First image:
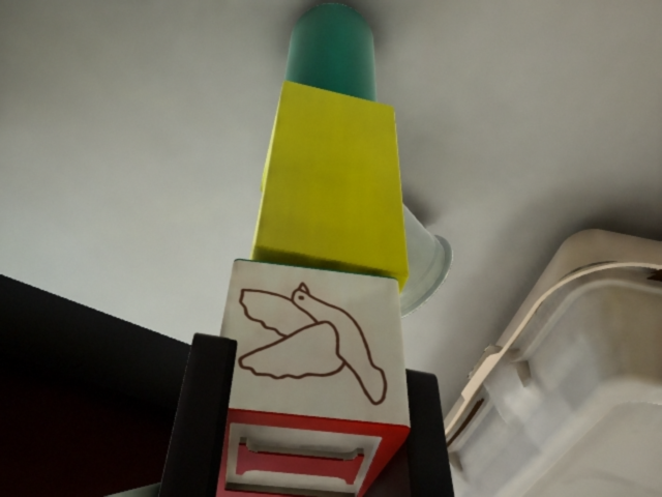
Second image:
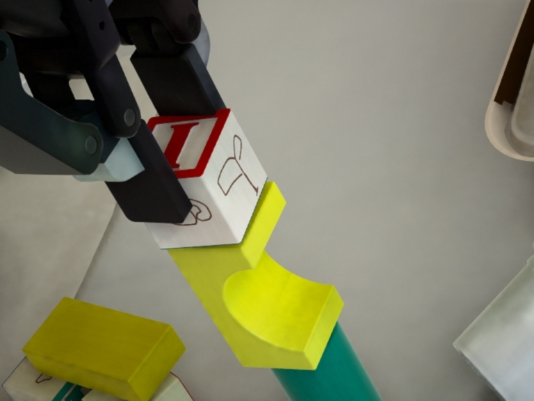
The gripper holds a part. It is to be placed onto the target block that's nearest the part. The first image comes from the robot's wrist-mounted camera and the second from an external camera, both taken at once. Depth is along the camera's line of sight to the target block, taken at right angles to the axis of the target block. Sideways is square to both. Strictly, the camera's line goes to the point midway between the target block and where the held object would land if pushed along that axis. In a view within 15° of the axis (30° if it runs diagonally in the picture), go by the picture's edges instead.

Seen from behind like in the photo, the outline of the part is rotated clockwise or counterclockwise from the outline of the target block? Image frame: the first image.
counterclockwise
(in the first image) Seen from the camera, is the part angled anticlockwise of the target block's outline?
Yes
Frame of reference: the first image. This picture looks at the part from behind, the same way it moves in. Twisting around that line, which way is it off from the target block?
Counterclockwise.
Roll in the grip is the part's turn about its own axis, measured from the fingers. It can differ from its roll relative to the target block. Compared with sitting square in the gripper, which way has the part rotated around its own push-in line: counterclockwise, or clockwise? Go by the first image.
It has rotated counterclockwise, by 7 degrees.
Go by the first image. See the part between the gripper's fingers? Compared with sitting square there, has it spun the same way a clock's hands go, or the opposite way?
It has spun the opposite way to a clock's hands, by 7°.
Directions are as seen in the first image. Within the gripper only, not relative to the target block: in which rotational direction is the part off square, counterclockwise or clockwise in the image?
Counterclockwise
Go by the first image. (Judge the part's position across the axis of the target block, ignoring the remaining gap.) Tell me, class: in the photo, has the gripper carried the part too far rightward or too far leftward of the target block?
It has carried it too far leftward.
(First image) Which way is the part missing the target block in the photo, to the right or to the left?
It's missing it to the left.
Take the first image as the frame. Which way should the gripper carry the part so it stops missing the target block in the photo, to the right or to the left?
It should carry it to the right.
